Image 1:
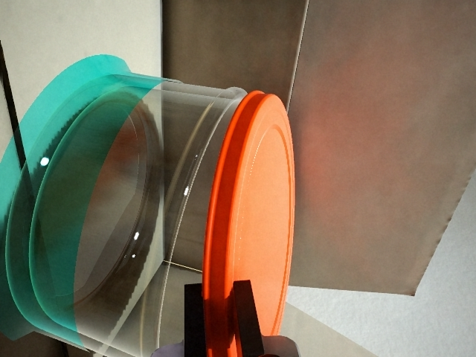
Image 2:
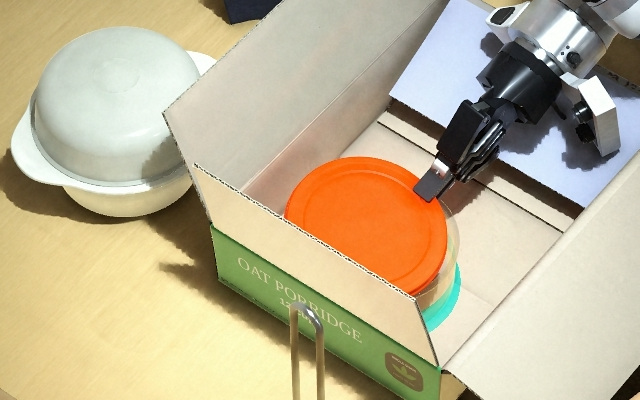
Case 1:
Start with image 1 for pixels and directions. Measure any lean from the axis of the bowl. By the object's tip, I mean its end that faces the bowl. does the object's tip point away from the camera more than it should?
yes

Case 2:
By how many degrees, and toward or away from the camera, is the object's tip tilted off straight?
9 degrees, away from the camera.

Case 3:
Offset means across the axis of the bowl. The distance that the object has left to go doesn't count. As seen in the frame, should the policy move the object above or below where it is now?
Below

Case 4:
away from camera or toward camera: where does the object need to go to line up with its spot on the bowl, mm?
toward camera, 17 mm

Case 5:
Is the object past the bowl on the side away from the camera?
Yes

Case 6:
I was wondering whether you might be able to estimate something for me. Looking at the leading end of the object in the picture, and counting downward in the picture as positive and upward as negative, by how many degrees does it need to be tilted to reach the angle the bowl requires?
-9°
